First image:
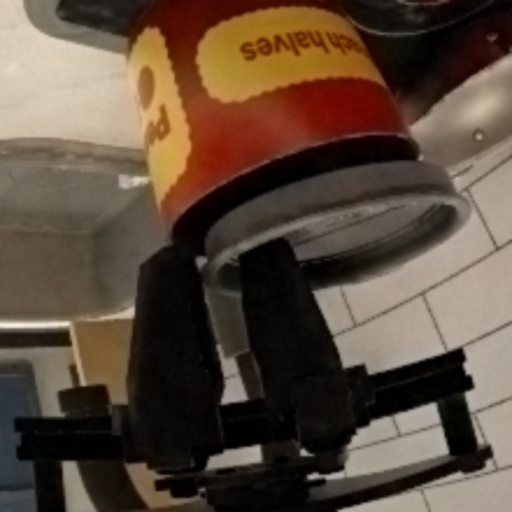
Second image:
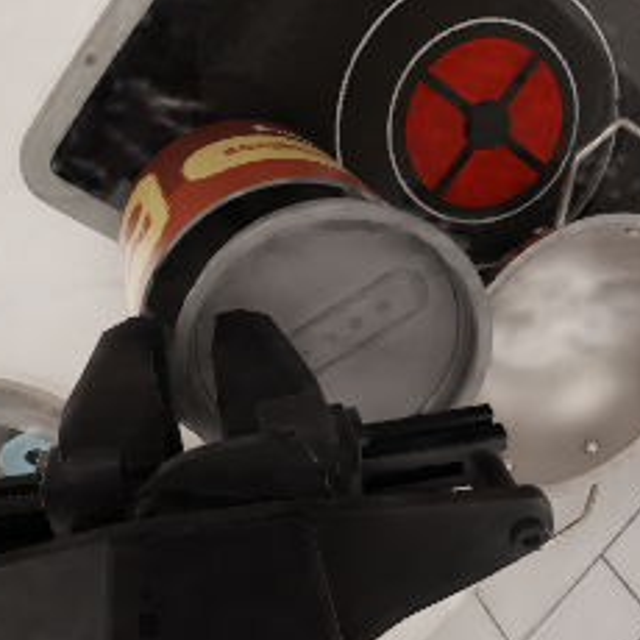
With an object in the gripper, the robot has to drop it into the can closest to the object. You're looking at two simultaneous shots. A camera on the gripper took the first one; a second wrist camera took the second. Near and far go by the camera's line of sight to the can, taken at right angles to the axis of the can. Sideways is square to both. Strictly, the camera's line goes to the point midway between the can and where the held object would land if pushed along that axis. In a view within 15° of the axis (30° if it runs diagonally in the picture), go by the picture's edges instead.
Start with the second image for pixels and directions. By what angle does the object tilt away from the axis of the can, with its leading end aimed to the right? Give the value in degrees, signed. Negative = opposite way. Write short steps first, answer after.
Leading end at (328, 336)
10 mm back along its center line: (337, 359)
If it were straight, that would be at (343, 359)
The difference has a component of 5.5 px to the left
At about 5.0 px/mm, that's 5.5 / 5.0 = 1.1 mm
Its tail end leans asin(1.1 / 10) = 6° that way, so its leading end points to the right
Answer: 6
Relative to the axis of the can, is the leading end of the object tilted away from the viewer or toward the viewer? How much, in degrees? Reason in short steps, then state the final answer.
If it were straight, the object would be seen about 33° from end-on
It's seen about 30° from end-on
Its tail end leans 33 - 30 = 3° toward the viewer, so its leading end points away from the viewer
Answer: 3° away
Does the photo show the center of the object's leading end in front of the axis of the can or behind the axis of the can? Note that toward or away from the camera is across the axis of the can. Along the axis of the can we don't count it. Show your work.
The second image: leading end at (328, 336), can at (290, 324)
The first image: leading end at (330, 219), can at (297, 205)
Let g be the gap along the axis, d the offset away from the second image's camera, and s the offset to the right in the second image
s ≈ 5.4 mm
In the second image it looks 6.4 mm out along the axis: 0.52 g + 0.86 d - 0.03 s = 6.4
In the first image it looks 6.0 mm out along the axis: 0.95 g + 0.31 d - 0.07 s = 6.0
Solving: g = 5.3 mm, d = 4.4 mm
Answer: behind
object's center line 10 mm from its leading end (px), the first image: (340, 256)
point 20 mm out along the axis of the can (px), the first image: (326, 280)
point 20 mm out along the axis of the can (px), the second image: (318, 370)
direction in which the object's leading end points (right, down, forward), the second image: [-0.17, -0.46, 0.87]
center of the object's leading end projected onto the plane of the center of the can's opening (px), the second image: (321, 325)
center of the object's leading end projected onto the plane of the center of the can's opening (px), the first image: (322, 200)
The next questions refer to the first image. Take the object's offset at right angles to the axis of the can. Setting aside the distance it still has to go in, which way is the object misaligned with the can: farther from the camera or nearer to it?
Farther
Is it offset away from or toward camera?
Away
